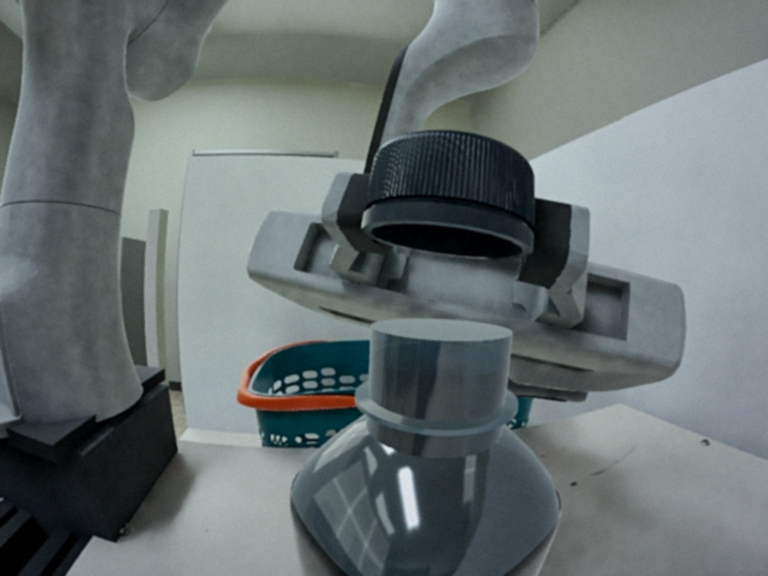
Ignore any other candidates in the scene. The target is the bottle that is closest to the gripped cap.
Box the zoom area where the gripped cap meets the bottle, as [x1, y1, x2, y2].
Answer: [360, 120, 610, 370]
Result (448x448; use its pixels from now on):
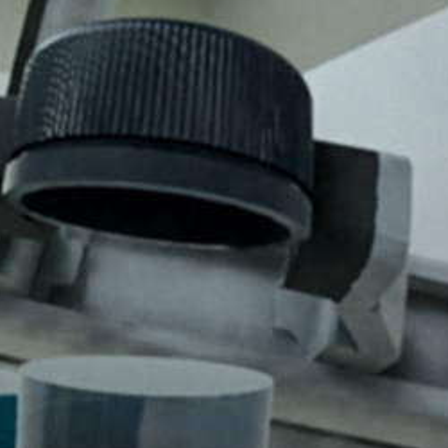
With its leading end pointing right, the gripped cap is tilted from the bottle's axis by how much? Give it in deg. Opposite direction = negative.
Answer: -5.3
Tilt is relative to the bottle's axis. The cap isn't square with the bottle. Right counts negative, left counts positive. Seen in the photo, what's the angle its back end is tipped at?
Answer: -5.3°
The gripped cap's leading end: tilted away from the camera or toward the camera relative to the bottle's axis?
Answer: Toward
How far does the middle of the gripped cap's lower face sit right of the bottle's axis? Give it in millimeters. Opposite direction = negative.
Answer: 0.3
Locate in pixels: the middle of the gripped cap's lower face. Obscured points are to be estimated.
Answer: x=155, y=221
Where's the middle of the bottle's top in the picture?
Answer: x=146, y=371
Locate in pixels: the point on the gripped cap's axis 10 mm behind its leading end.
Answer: x=163, y=147
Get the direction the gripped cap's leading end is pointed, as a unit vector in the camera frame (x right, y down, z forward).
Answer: [-0.14, 0.99, -0.01]
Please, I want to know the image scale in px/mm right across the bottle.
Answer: 7.7
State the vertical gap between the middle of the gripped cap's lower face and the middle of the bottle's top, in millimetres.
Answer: 19.2 mm
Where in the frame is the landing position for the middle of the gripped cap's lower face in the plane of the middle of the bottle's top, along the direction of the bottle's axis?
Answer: x=148, y=372
